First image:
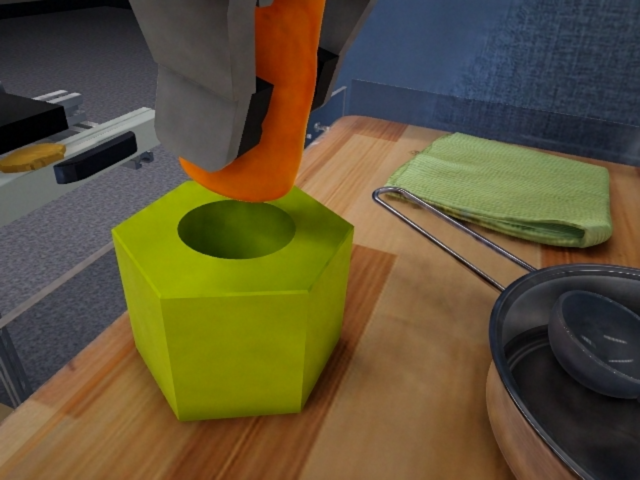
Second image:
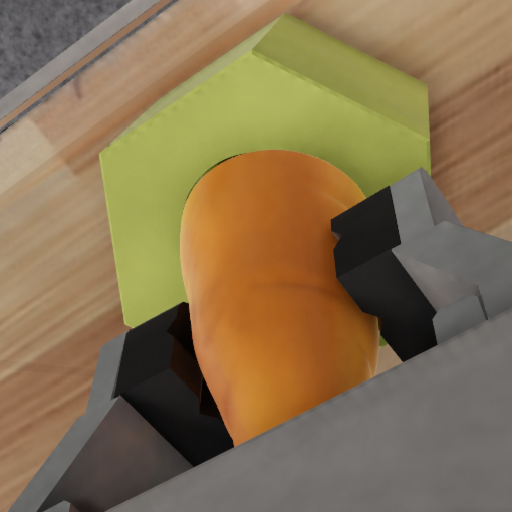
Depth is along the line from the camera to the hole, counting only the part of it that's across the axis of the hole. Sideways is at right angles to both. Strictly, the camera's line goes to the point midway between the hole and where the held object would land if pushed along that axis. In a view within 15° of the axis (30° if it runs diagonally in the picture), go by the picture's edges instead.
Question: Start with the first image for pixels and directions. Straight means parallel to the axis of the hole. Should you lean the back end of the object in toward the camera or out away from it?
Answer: away

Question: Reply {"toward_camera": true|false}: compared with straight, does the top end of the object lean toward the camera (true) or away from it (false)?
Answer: {"toward_camera": true}

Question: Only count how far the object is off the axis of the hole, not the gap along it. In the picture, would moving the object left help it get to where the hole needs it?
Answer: Yes

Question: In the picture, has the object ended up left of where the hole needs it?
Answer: No

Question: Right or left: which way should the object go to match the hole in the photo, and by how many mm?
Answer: Left, 0.7 mm

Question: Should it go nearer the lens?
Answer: Yes

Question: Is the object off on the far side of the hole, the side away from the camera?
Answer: Yes

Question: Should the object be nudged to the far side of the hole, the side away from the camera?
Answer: No

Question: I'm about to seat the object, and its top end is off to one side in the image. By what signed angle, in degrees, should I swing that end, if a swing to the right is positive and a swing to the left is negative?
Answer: -12.7°

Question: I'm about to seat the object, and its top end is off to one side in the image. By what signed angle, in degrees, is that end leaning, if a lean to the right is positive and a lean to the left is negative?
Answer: 12.7°
